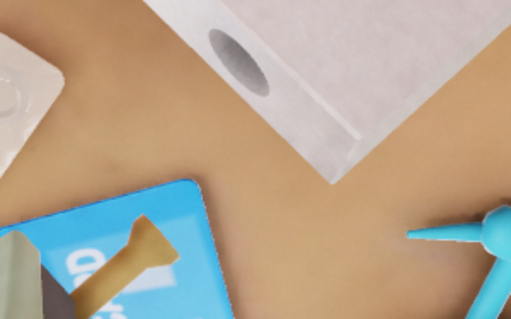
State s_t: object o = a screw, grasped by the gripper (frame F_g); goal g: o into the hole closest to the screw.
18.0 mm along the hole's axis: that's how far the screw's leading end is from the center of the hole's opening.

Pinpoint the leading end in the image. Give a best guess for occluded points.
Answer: [161, 235]
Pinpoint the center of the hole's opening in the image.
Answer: [238, 63]
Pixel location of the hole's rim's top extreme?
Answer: [209, 30]
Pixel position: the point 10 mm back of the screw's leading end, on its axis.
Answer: [100, 288]
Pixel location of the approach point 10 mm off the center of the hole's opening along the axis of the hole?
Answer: [173, 121]
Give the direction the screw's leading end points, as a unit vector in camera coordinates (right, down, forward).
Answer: [0.76, -0.65, -0.02]
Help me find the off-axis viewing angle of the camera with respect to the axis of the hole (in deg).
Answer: 72.7°
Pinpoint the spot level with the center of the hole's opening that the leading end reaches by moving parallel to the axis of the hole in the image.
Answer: [268, 139]
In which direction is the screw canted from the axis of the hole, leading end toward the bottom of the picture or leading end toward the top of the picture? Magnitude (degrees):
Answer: Down, 1.2°
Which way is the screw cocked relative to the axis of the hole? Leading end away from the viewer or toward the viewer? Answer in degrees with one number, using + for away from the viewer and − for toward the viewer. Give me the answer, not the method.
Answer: -3.4
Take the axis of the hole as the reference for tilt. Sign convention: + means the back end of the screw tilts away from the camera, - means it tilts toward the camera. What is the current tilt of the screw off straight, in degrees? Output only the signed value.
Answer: +3.4
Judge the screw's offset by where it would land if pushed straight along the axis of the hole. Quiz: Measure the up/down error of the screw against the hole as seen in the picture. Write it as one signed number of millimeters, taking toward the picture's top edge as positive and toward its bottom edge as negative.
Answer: -9.0 mm
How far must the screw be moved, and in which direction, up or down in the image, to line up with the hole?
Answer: 9.0 mm up
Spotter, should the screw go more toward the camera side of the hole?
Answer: Yes
